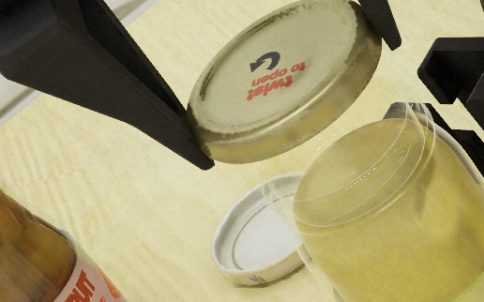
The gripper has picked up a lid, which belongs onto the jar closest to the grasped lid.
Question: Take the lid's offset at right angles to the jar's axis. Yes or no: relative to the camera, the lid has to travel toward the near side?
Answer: No

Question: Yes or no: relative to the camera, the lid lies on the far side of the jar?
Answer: No

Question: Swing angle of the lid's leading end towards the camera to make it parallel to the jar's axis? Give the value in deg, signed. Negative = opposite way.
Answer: -0.1

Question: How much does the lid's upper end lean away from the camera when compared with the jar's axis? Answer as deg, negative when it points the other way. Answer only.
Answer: 0.1
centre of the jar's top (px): [333, 137]
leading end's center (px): [289, 87]
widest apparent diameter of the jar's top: 181 px
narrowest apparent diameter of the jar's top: 96 px
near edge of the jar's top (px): [363, 178]
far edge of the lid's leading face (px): [259, 46]
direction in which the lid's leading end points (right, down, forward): [0.53, 0.69, 0.49]
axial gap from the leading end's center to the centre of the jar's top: 31.6 mm
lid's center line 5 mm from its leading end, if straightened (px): [279, 74]
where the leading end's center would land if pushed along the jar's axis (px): [349, 169]
